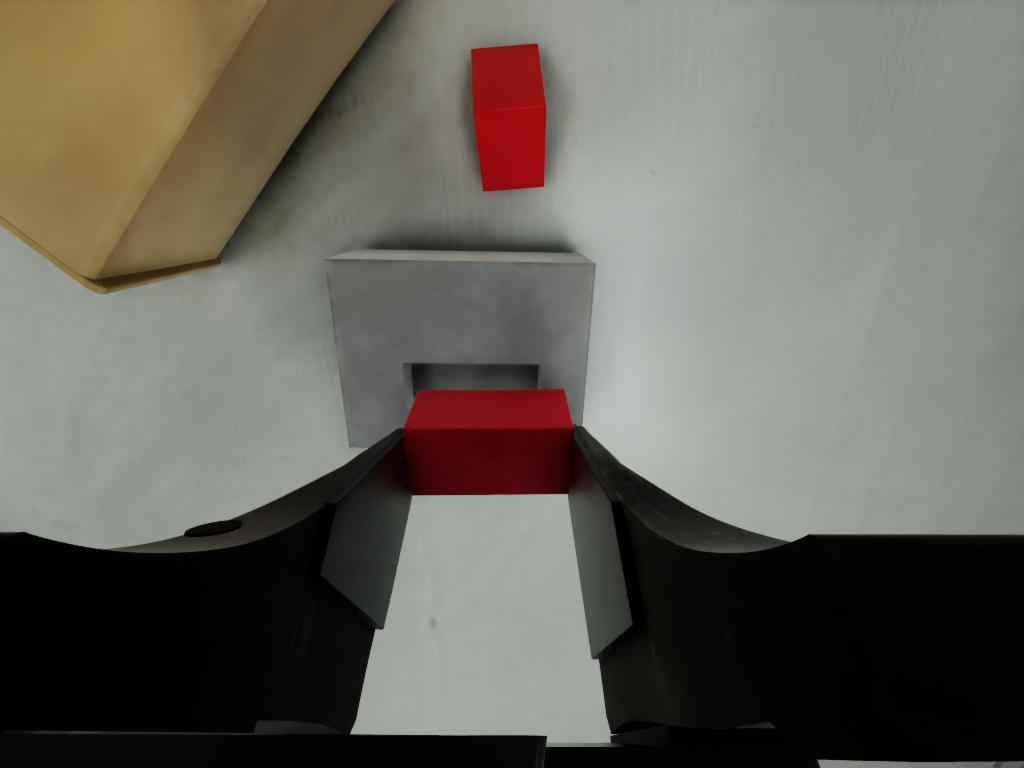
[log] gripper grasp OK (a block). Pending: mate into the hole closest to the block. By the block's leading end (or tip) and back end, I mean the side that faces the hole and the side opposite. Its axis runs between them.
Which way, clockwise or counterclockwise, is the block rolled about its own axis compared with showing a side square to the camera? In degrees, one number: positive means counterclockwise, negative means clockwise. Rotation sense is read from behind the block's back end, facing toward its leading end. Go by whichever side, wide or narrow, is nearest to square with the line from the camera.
4.5
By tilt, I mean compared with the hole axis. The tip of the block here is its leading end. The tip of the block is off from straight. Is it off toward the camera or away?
toward
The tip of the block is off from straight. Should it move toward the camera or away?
away
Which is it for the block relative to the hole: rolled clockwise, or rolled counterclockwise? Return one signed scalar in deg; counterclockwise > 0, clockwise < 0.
1.4
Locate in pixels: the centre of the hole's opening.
(472, 397)
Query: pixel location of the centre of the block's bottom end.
(492, 420)
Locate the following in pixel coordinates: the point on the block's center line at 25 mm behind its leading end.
(489, 462)
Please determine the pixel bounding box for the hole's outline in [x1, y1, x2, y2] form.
[402, 362, 541, 429]
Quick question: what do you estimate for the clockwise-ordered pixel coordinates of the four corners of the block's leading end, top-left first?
(417, 389), (564, 388), (561, 448), (424, 449)
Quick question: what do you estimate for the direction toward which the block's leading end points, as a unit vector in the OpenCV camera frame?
[-0.01, -0.45, 0.90]
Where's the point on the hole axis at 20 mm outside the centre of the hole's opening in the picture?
(468, 419)
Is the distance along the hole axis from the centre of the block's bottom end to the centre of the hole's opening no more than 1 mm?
No
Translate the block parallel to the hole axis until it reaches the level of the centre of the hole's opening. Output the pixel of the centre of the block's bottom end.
(493, 398)
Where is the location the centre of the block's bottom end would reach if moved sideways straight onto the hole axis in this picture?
(468, 418)
